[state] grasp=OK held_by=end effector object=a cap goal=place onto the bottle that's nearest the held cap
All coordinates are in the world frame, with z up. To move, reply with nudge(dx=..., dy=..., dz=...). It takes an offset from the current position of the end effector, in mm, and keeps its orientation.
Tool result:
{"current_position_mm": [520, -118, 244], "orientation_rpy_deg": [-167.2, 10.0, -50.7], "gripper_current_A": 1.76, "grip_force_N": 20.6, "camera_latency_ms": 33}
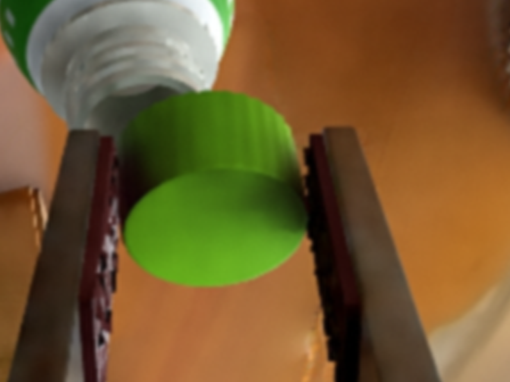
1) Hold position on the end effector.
nudge(dx=0, dy=0, dz=0)
